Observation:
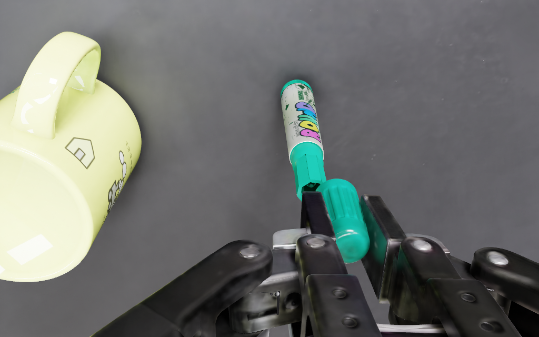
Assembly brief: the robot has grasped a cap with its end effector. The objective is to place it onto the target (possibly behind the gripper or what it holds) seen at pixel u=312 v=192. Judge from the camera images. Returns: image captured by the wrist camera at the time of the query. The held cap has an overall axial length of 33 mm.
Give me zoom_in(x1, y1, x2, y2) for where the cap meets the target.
zoom_in(250, 150, 400, 300)
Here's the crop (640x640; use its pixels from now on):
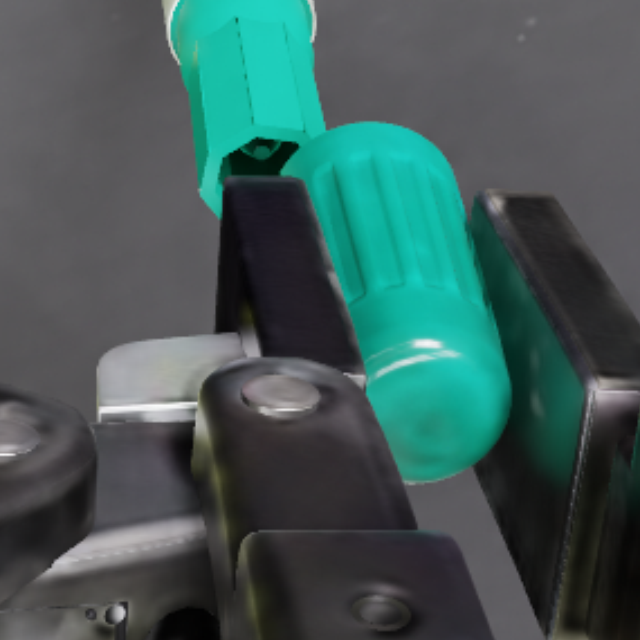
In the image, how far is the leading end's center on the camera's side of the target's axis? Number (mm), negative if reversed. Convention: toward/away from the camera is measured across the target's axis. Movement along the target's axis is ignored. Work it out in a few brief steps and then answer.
Leading end at (361, 203), target at (266, 181)
Gap along the axis ≈ 7.5 mm
Pushed straight on, it lands at (351, 160)
Its miss has a component of 4.3 px towards the camera
Scale that way ≈ 8.79 px/mm
Offset = 4.3 / 8.79 = 0.5 mm
Answer: 0.5
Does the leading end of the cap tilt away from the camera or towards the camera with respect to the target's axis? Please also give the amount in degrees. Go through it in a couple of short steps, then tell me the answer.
If it were straight, the cap would be seen about 34° from end-on
It's seen about 32° from end-on
Its tail end leans 34 - 32 = 2° towards the camera, so its leading end points away from the camera
Answer: 2° away
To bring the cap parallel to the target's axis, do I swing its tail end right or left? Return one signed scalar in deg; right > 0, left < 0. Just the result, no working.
0
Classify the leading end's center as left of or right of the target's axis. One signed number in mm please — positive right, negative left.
8.3
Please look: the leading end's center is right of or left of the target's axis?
Right
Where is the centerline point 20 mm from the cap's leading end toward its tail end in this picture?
(394, 327)
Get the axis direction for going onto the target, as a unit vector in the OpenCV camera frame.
[-0.01, -0.49, 0.87]
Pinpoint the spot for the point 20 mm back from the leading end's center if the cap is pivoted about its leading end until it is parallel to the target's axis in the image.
(393, 336)
